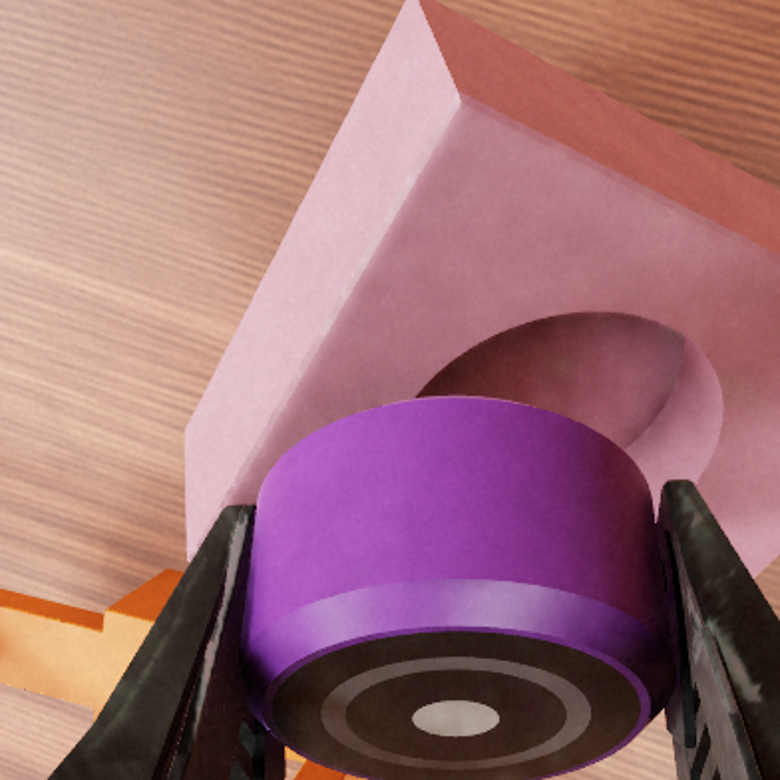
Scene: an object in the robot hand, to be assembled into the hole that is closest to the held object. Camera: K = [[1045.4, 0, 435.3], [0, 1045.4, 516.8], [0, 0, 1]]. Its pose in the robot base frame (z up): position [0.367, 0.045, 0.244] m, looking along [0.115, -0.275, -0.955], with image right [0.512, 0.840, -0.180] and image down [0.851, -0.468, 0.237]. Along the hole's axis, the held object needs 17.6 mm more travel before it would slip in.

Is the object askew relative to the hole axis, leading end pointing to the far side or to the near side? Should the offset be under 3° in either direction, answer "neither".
Near side

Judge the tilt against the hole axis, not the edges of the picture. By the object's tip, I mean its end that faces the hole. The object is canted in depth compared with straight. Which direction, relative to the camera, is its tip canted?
Toward the camera

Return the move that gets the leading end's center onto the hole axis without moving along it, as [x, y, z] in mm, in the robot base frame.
[14.5, 9.9, -11.5]

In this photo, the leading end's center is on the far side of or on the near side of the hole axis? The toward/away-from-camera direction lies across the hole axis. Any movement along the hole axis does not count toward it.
Near side

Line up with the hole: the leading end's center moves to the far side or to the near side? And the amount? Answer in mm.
Far side, 15.1 mm

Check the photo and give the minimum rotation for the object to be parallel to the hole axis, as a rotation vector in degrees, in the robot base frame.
[-10, -2, 8]

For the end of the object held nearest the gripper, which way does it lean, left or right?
left

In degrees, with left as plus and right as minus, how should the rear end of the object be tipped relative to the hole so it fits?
-12°
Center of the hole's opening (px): (556, 455)
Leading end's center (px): (454, 507)
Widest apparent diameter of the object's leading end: 365 px
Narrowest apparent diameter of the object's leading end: 212 px
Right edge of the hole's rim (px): (723, 400)
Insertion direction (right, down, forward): [-0.18, -0.72, 0.68]
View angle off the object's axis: 55°
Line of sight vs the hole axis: 46°
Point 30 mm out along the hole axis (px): (620, 623)
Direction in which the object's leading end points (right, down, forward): [0.00, -0.82, 0.57]
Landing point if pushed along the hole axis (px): (428, 412)
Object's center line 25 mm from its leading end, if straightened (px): (500, 680)
